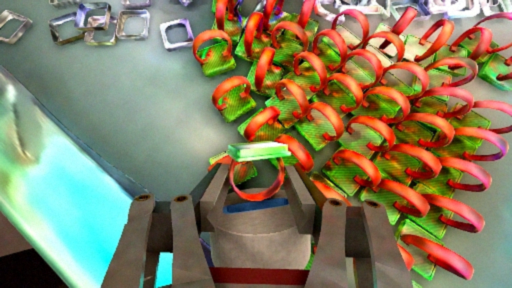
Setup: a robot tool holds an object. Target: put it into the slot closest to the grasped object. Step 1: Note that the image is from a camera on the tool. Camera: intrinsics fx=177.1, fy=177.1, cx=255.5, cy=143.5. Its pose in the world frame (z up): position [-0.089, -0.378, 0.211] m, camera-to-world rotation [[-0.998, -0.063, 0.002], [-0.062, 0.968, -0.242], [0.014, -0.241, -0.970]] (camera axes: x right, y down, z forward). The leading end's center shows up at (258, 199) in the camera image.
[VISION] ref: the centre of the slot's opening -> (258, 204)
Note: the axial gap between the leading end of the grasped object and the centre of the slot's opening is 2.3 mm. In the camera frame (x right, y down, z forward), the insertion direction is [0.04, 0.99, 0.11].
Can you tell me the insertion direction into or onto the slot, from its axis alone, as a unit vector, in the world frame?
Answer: [-0.11, 0.93, -0.34]
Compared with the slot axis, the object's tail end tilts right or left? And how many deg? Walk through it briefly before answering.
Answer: Leading end at (258, 199)
30 mm back along its center line: (257, 165)
If it were straight, that would be at (257, 165)
The difference has a component of 0.1 px left
At about 1.18 px/mm, that's 0.1 / 1.18 = 0.1 mm
Its tail end leans asin(0.1 / 30) = 0° that way
So: 0°
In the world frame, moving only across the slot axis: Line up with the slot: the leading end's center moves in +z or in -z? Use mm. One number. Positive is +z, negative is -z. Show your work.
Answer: Move right ≈ -0.1 mm, along [-0.99, -0.10, 0.03]
Move away from the camera ≈ -6.3 mm, along [0.01, -0.34, -0.94]
z: -0.1 × 0.03 + -6.3 × -0.94 = 5.9 mm
So: 5.9
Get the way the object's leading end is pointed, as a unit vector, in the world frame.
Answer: [-0.11, 0.93, -0.36]
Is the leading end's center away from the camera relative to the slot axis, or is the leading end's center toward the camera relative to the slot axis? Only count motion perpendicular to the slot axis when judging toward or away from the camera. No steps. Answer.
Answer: away
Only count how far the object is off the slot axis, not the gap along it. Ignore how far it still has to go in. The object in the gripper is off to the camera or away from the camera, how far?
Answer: Away from the camera, 6.3 mm.
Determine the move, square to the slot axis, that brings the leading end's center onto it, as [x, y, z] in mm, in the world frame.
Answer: [0.0, 2.2, 5.9]
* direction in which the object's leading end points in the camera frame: [0.05, 0.99, 0.12]
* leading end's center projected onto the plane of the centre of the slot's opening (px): (258, 201)
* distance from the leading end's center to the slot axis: 6.3 mm
